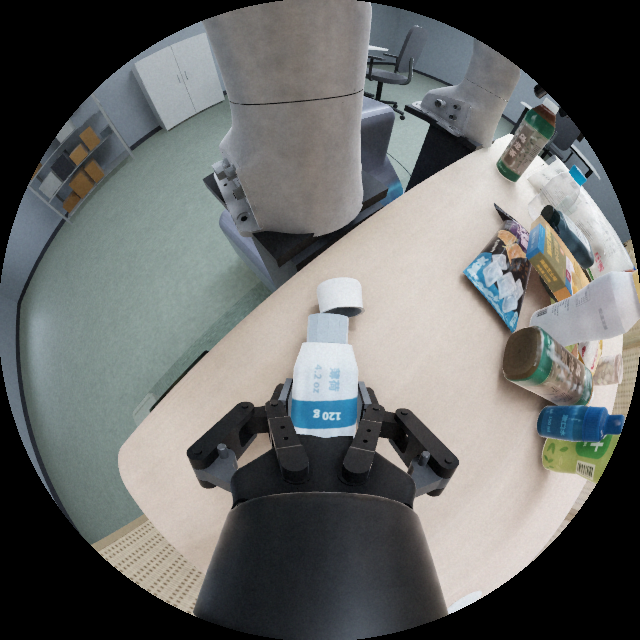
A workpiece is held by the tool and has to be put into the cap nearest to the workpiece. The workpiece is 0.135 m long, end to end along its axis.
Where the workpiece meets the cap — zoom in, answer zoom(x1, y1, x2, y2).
zoom(230, 230, 460, 460)
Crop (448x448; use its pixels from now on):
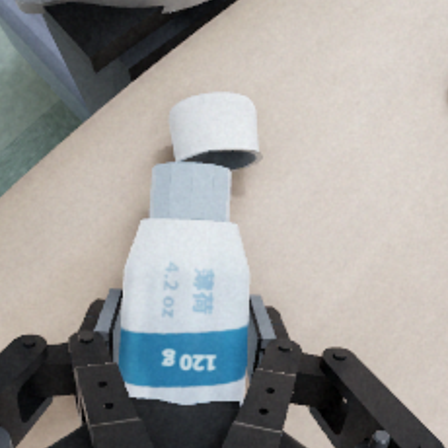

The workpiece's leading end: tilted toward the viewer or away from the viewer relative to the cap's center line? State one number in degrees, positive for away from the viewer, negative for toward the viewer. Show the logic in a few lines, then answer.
If it were straight, the workpiece would be seen about 75° from end-on
It's seen about 79° from end-on
Its tail end leans 79 - 75 = 4° away from the viewer, so its leading end points toward the viewer
Answer: -4

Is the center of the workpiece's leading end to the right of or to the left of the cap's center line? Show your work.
Leading end at x=191, y=169, cap at x=217, y=162
Gap along the axis ≈ 4.6 mm
Pushed straight in, it lands at x=190, y=159
Its miss has a component of 26.7 px to the left
Scale that way ≈ 2.34 px/mm
Offset = 26.7 / 2.34 = 11.4 mm
Answer: left

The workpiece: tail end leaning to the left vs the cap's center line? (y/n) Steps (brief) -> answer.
Leading end at x=191, y=169
50 mm back along its center line: x=185, y=291
If it were straight, that would be at x=203, y=291
The difference has a component of 17.8 px to the left
At about 2.51 px/mm, that's 17.8 / 2.51 = 7.1 mm
Its tail end leans asin(7.1 / 50) = 8° that way, so its leading end points to the right
Answer: yes

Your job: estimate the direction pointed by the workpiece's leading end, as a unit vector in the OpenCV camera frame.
[0.05, -0.98, 0.17]

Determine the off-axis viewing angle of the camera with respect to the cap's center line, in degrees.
74
